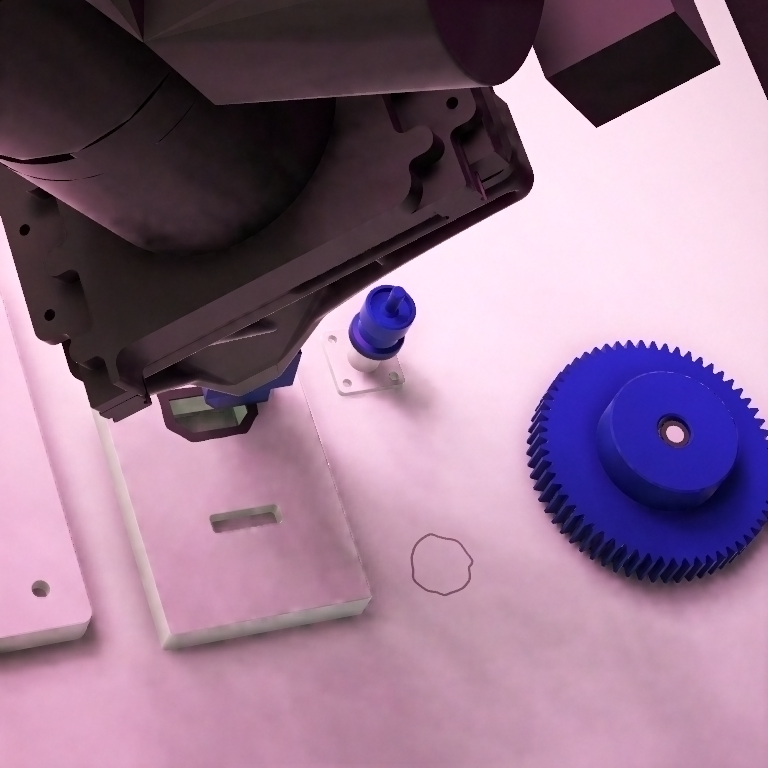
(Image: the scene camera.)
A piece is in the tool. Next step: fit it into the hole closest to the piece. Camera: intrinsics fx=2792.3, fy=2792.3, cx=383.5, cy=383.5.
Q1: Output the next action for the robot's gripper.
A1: Swing the piece's upper end 5 degrees right and 4 degrees away from the camera, pivoting on its bottom. Move the piece 3.8 mm left and 7.0 mm toward the camera. Then push it straight in.
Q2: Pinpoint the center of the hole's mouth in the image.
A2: (210, 411)
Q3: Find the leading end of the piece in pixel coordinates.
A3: (237, 391)
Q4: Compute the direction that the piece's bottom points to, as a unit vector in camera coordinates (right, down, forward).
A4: [-0.16, 0.46, 0.87]
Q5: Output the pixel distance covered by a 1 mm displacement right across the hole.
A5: 4.3
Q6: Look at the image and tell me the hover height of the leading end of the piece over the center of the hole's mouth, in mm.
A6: 2.1 mm
